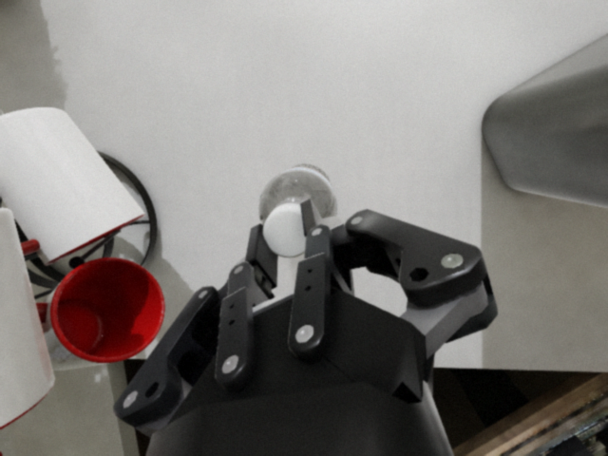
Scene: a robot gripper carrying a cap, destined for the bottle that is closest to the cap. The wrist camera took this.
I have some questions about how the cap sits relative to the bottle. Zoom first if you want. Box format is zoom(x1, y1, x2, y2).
zoom(240, 170, 350, 280)
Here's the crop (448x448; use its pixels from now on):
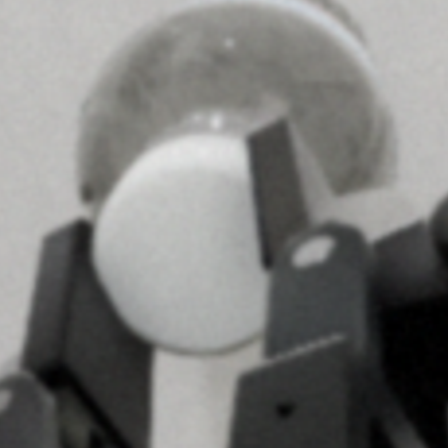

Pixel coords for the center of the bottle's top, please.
[216, 208]

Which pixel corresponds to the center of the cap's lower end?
[206, 234]

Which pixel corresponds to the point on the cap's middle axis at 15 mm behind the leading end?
[196, 260]

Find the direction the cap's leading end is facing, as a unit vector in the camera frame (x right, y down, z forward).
[0.05, -0.24, 0.97]

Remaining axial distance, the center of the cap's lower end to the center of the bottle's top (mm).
Hard to tell from nearly end-on: probably 19 to 42 mm. A side view would settle it.

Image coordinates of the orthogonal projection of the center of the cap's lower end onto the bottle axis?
[202, 246]

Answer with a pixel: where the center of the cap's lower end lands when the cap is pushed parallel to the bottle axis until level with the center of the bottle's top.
[220, 198]

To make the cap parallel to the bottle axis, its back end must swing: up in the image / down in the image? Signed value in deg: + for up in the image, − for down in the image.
0

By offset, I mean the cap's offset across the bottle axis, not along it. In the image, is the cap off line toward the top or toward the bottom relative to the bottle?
Toward the top

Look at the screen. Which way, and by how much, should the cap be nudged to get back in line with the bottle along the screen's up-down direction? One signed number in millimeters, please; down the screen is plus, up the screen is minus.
+2 mm
